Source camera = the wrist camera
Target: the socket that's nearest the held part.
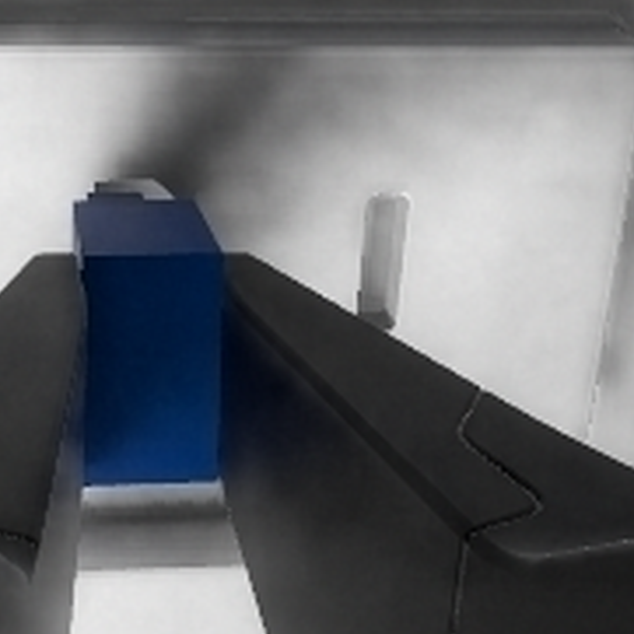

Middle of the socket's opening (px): x=139, y=260
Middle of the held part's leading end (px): x=123, y=266
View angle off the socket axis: 28 deg
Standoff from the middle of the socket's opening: 1.3 mm
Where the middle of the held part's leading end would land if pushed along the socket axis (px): x=122, y=260
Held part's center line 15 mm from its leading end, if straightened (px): x=138, y=339
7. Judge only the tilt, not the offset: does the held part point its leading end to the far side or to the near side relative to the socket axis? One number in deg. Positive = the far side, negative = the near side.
8
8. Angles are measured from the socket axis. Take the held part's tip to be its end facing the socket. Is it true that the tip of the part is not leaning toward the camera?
Yes
